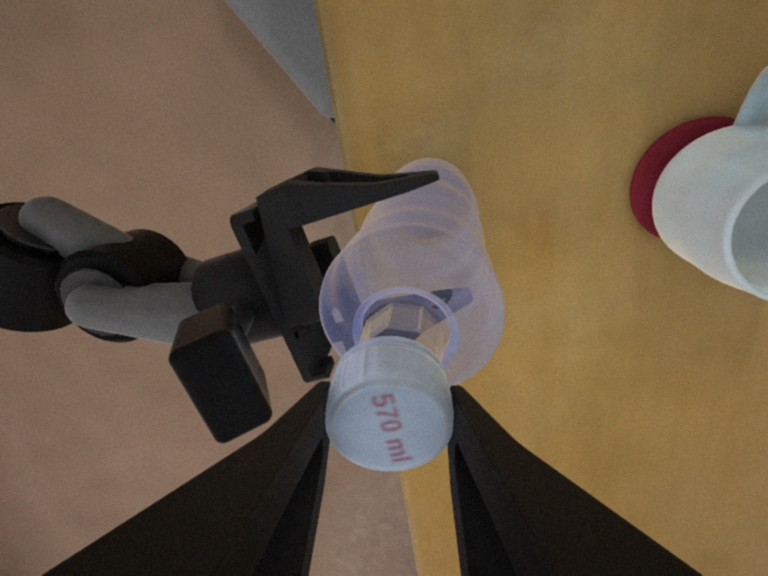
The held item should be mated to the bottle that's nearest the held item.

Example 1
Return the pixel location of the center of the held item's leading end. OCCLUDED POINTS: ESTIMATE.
[389, 381]
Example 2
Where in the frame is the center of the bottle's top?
[399, 362]
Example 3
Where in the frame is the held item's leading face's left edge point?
[334, 374]
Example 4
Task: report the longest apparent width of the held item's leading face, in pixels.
111
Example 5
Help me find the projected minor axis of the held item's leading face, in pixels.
87
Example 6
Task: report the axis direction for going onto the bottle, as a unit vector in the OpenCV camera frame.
[0.13, -0.40, 0.91]
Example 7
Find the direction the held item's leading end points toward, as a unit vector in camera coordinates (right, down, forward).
[0.02, -0.46, 0.89]
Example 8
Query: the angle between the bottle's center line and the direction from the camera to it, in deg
34
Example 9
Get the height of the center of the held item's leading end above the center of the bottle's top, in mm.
10
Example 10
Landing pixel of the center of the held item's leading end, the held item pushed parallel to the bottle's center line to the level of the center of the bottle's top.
[393, 362]
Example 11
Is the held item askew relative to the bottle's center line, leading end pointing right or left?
left
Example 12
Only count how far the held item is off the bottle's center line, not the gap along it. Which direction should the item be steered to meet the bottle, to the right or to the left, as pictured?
It should be steered to the right.
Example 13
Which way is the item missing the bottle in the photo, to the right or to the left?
It's missing it to the left.
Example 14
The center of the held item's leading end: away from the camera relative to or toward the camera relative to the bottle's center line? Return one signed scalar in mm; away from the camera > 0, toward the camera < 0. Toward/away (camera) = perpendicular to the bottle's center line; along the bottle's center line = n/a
0
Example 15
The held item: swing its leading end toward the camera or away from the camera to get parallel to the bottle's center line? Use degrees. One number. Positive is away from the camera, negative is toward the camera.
+3
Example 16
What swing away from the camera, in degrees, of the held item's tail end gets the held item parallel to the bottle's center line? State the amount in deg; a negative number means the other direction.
-3
